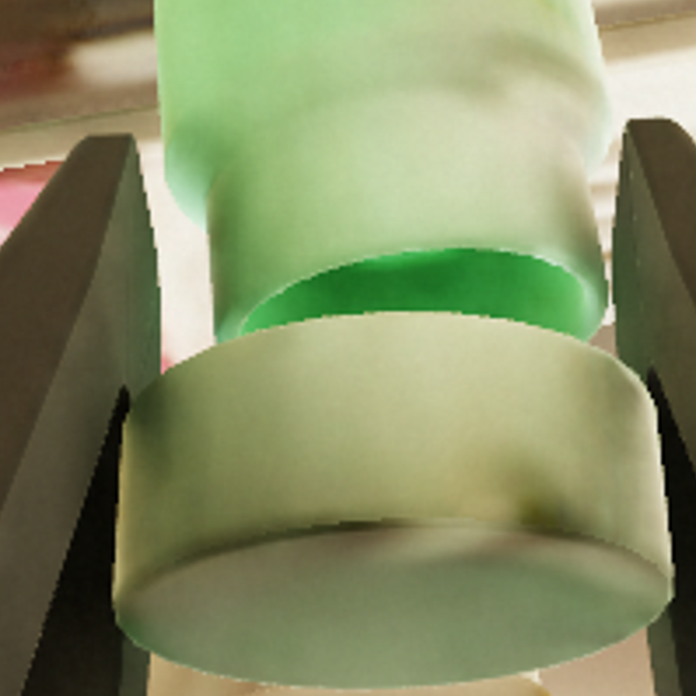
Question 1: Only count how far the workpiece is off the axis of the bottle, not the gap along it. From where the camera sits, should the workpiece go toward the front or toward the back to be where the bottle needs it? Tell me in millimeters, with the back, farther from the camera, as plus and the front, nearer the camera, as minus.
+7.9 mm

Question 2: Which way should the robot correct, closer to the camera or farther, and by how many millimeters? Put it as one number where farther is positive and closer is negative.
+7.9 mm

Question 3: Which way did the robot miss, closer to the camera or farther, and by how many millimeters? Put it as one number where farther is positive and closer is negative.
-7.9 mm

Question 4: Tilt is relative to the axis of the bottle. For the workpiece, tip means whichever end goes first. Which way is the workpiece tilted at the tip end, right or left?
Right

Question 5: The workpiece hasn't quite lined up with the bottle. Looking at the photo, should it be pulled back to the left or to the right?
It should be pulled back to the right.
